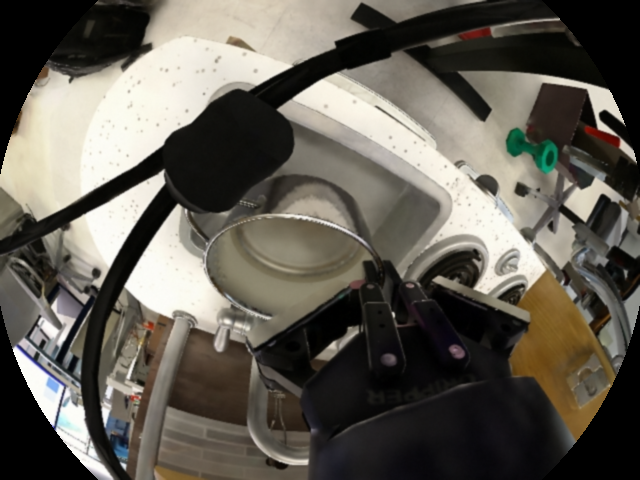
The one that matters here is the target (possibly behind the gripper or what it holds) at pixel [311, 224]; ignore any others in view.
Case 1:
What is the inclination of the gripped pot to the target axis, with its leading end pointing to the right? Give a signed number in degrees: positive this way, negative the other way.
+4
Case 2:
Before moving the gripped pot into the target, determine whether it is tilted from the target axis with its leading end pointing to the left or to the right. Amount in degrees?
Right, 4°
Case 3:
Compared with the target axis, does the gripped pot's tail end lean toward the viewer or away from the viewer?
Away
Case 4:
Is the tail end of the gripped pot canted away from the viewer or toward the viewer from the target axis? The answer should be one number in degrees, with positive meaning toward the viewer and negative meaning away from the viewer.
-9
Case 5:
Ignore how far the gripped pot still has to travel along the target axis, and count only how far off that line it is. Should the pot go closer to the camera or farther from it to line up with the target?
Farther
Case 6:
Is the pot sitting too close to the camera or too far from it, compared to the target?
Too close
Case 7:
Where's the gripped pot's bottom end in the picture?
[299, 229]
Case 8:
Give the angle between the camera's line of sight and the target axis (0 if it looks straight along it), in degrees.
32°
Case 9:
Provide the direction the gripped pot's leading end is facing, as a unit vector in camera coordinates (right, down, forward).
[0.03, -0.69, 0.72]
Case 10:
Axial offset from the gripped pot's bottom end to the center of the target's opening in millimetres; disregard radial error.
12.4 mm
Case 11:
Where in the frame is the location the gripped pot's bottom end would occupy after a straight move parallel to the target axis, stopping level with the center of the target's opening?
[299, 222]
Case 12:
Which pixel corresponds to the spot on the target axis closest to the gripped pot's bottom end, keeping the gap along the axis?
[312, 231]
